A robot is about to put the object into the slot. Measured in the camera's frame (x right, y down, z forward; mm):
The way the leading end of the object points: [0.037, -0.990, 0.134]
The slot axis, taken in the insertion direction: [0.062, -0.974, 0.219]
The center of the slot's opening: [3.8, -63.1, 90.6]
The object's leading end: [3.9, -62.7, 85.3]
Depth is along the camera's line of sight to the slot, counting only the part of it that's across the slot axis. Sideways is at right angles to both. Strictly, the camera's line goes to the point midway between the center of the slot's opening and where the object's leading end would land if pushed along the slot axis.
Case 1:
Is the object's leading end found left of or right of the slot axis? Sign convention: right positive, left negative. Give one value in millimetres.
+0.1

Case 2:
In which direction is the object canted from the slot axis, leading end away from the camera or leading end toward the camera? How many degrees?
toward, 5 degrees

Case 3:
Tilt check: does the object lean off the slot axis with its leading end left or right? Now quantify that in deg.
left, 1 degree

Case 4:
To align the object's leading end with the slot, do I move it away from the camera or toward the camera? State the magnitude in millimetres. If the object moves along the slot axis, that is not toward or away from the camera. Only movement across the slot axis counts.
away, 5.0 mm
